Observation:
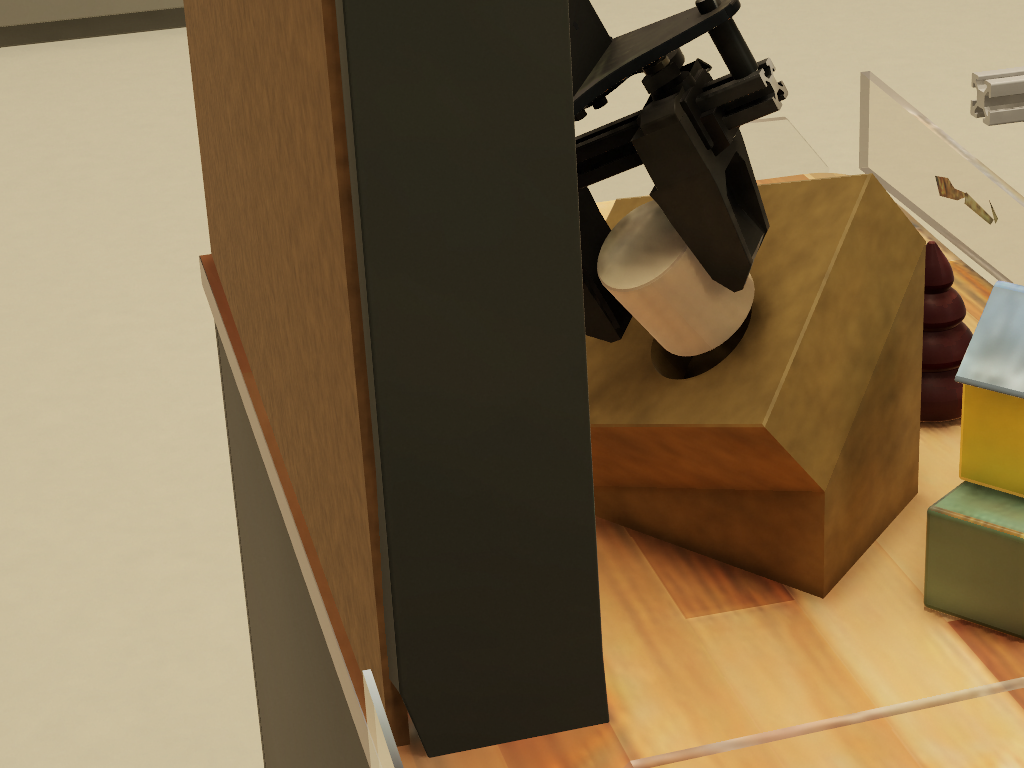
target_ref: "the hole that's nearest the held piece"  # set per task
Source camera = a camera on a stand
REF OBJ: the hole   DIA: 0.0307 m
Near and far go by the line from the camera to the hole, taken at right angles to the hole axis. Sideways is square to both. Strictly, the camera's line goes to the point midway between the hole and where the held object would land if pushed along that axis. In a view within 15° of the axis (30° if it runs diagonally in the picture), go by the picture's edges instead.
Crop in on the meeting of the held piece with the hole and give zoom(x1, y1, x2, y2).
zoom(620, 230, 820, 430)
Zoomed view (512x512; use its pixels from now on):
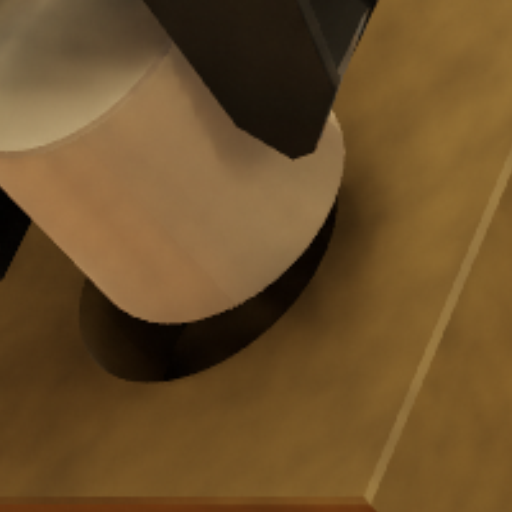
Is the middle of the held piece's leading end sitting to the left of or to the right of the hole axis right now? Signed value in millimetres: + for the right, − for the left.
4.7
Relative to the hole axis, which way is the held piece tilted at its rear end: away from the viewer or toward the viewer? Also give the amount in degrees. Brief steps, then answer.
Leading end at (223, 207)
20 mm back along its center line: (115, 92)
If it were straight, that would be at (114, 87)
The difference has a component of 4.7 px toward the viewer
At about 5.92 px/mm, that's 4.7 / 5.92 = 0.8 mm
Its rear end leans asin(0.8 / 20) = 2° that way, so its leading end points away from the viewer
Answer: toward, 2°
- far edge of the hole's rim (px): (145, 190)
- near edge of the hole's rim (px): (269, 328)
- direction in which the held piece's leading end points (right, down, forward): [0.58, 0.55, 0.60]
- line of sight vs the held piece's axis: 51°
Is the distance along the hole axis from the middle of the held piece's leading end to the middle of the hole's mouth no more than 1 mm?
no
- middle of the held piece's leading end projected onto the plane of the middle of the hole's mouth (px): (242, 228)
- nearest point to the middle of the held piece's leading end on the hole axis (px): (187, 237)
